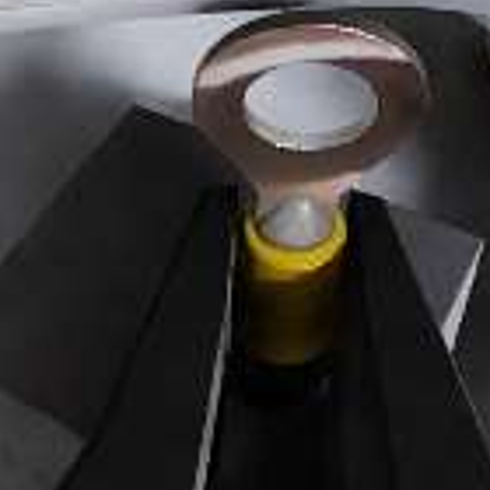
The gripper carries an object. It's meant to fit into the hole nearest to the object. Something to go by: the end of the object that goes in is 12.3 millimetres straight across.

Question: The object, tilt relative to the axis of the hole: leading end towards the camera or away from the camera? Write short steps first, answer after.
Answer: If it were straight, the object would be seen about 31° from end-on
It's seen about 25° from end-on
Its rear end leans 31 - 25 = 6° towards the camera, so its leading end points away from the camera
Answer: away
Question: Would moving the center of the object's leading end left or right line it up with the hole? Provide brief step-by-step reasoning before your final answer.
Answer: Leading end at [283, 313], hole at [269, 352]
Gap along the axis ≈ 12.3 mm
Pushed straight in, it lands at [285, 365]
Its miss has a component of 14.7 px right
Scale that way ≈ 8.17 px/mm
Offset = 14.7 / 8.17 = 1.8 mm
Answer: left
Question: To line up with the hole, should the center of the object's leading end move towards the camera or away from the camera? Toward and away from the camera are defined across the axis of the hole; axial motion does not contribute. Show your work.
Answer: Leading end at [283, 313], hole at [269, 352]
Gap along the axis ≈ 12.3 mm
Pushed straight in, it lands at [285, 365]
Its miss has a component of 13.4 px towards the camera
Scale that way ≈ 7.2 px/mm
Offset = 13.4 / 7.2 = 1.9 mm
Answer: away
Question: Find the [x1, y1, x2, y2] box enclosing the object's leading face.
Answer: [226, 264, 339, 365]
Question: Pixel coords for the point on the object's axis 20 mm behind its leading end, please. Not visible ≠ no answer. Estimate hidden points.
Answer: [295, 217]
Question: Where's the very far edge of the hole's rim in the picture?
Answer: [267, 300]
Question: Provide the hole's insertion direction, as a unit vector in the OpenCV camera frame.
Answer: [0.00, 0.59, 0.81]
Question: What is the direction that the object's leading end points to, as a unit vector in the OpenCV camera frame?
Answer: [-0.08, 0.50, 0.86]
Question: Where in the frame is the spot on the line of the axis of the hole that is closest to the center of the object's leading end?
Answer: [265, 300]
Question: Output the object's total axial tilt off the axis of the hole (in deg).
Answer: 7
